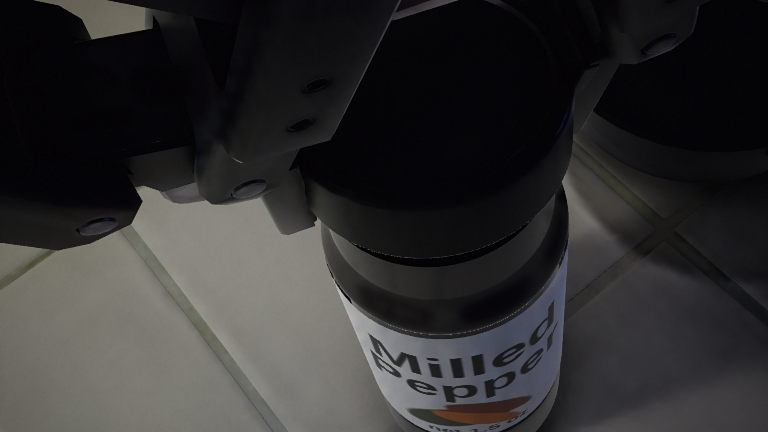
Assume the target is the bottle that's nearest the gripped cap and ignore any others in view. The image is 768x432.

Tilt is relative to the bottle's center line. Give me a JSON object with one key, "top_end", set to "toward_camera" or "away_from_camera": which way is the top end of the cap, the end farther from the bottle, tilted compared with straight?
{"top_end": "away_from_camera"}
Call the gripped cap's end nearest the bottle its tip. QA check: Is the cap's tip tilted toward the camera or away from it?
The tip is tilted 6° toward the camera.
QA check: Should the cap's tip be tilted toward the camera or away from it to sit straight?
The tip should be tilted 6° away from the camera.
